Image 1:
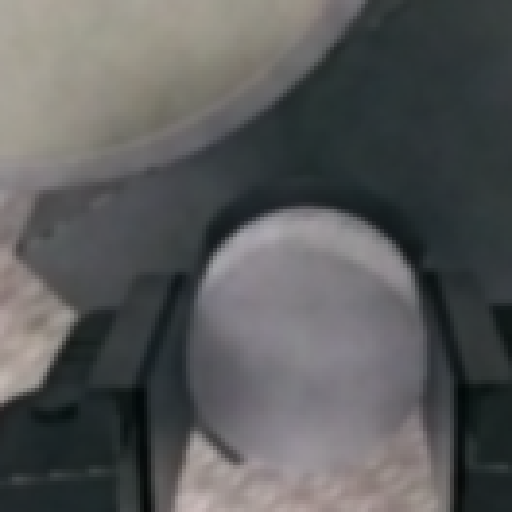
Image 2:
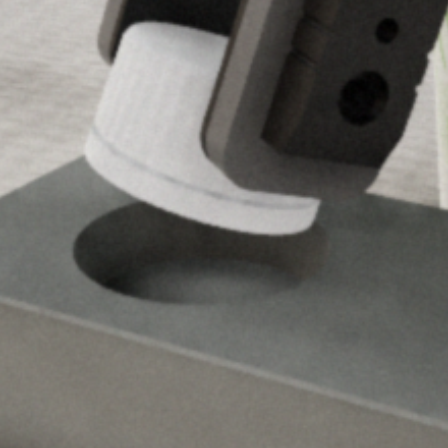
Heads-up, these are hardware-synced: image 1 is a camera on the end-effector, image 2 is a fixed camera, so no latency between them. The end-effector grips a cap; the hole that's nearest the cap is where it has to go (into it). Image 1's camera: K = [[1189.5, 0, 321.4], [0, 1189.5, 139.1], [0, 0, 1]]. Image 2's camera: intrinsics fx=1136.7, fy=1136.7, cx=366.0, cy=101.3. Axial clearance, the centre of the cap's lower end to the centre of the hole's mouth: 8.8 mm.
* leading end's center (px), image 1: (308, 315)
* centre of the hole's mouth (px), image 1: (312, 275)
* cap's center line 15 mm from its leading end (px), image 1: (306, 357)
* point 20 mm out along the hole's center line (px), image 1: (305, 366)
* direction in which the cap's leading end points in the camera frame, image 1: [0.01, -0.21, 0.98]
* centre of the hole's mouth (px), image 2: (203, 243)
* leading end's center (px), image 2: (200, 184)
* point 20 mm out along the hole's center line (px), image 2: (204, 105)
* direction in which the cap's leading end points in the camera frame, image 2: [-0.33, 0.93, 0.17]
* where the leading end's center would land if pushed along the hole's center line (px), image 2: (200, 243)
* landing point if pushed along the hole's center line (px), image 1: (311, 277)
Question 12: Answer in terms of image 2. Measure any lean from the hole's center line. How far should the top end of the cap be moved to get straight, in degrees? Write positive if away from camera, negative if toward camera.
-5.4°
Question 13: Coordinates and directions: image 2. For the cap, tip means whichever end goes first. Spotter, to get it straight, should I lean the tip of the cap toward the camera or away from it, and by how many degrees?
Away from the camera, 5.4°
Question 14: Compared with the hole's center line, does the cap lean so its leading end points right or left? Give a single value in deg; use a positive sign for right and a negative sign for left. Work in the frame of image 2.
-17.8
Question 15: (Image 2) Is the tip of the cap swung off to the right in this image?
No.
